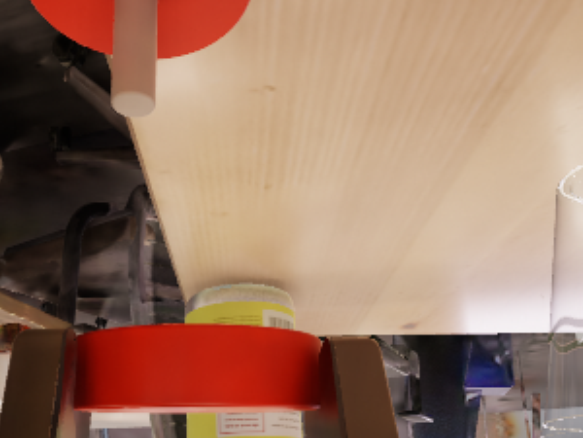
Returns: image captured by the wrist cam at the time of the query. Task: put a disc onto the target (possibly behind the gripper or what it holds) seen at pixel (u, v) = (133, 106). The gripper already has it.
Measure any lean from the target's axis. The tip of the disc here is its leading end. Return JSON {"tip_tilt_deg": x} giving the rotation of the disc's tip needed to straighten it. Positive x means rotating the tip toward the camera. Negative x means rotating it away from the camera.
{"tip_tilt_deg": -6}
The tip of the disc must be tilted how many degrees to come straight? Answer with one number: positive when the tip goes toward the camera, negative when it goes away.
-6°
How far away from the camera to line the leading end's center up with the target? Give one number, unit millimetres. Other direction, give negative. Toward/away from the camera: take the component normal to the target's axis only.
-3.9
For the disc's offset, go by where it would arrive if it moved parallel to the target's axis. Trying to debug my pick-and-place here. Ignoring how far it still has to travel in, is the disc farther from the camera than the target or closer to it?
Farther
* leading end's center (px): (196, 341)
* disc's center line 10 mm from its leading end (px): (196, 409)
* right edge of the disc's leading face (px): (318, 342)
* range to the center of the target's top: 10.9 cm
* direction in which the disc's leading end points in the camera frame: [0.00, -0.99, 0.10]
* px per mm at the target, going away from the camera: 3.8
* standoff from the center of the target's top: 35.9 mm
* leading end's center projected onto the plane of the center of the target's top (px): (196, 123)
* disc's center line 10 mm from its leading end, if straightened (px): (196, 408)
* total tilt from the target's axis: 6°
